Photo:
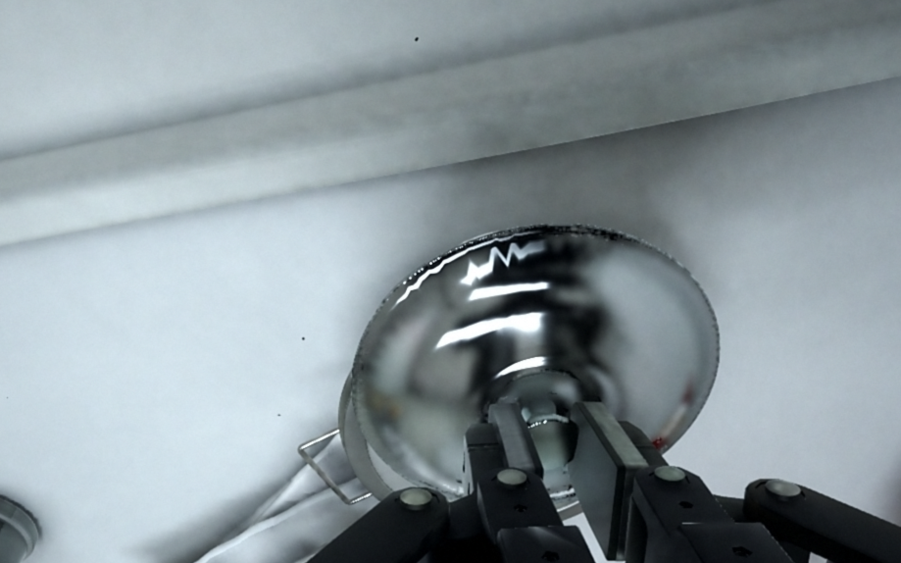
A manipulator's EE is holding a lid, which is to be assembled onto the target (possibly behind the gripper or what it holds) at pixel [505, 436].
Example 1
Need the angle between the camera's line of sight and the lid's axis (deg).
42
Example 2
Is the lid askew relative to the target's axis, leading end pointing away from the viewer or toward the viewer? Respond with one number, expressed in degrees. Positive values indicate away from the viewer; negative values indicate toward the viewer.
+1
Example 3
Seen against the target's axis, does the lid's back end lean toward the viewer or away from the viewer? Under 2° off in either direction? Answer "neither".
neither
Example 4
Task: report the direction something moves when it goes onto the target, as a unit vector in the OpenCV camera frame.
[-0.04, -0.65, 0.76]
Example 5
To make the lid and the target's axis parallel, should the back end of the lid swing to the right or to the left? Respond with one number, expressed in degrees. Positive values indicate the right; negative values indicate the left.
0
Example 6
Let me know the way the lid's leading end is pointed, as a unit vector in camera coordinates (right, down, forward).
[-0.04, -0.64, 0.77]
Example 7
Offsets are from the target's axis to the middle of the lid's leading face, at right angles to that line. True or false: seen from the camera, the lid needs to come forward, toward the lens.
False
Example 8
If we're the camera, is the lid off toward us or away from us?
toward us
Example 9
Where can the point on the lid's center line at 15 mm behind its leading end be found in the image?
x=543, y=428
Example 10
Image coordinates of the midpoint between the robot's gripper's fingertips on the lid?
x=542, y=440
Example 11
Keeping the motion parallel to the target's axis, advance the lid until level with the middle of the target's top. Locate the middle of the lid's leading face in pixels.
x=527, y=363
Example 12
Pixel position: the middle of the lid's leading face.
x=533, y=388
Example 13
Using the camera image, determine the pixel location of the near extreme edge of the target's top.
x=474, y=306
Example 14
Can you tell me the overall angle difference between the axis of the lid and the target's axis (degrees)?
1
